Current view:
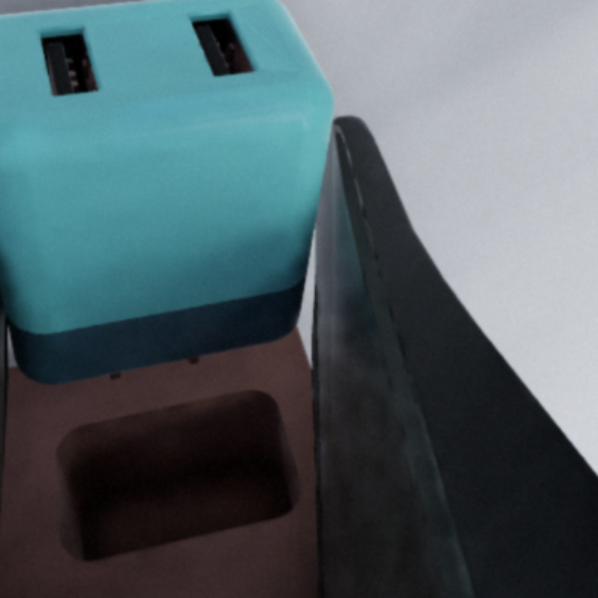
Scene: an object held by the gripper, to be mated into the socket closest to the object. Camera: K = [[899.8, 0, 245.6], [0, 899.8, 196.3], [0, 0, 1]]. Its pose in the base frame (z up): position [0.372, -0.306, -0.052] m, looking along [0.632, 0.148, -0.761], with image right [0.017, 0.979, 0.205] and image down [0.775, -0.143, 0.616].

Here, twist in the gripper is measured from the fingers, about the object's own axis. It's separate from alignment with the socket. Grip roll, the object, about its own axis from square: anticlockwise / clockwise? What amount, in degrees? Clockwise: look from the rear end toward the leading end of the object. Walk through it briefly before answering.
Across its leading end, its midline runs from (108, 370) to (194, 353)
Square in the fingers, that would run from (108, 363) to (195, 360)
So it's rolled about 12° anticlockwise
Answer: 12° anticlockwise

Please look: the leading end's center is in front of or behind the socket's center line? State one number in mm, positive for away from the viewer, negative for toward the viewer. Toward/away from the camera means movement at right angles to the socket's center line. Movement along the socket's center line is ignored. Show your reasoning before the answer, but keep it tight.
Leading end at (152, 361), socket at (175, 468)
Gap along the axis ≈ 30.2 mm
Pushed straight in, it lands at (175, 468)
Its miss has a component of 0.7 px away from the viewer
Scale that way ≈ 4.66 px/mm
Offset = 0.7 / 4.66 = 0.2 mm
Answer: 0.2

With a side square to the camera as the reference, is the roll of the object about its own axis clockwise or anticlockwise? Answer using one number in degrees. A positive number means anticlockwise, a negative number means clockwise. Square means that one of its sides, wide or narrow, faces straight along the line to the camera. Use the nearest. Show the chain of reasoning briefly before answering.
Across its leading end, its midline runs from (108, 370) to (194, 353)
Square to the camera, that would run from (108, 363) to (195, 360)
So it's rolled about 11° anticlockwise
Answer: 11

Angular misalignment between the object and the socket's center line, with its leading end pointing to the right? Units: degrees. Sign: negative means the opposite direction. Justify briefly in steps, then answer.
Leading end at (152, 361)
50 mm back along its center line: (147, 125)
If it were straight, that would be at (96, 106)
The difference has a component of 45.6 px to the right
At about 8.03 px/mm, that's 45.6 / 8.03 = 5.7 mm
Its rear end leans asin(5.7 / 50) = 7° that way, so its leading end points to the left
Answer: -7

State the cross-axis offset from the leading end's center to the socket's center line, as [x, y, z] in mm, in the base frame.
[0.0, -0.1, 0.1]

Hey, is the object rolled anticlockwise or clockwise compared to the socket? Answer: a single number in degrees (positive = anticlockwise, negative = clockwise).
4

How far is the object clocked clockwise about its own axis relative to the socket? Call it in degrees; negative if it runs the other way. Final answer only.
-4

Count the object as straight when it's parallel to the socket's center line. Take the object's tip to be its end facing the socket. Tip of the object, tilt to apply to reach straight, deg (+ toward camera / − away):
6°

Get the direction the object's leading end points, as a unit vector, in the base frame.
[0.99, -0.06, -0.10]

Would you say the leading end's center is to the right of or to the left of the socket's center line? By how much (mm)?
0.1 mm right

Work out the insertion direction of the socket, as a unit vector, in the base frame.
[1.00, 0.06, 0.00]
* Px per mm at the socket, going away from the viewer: 4.7
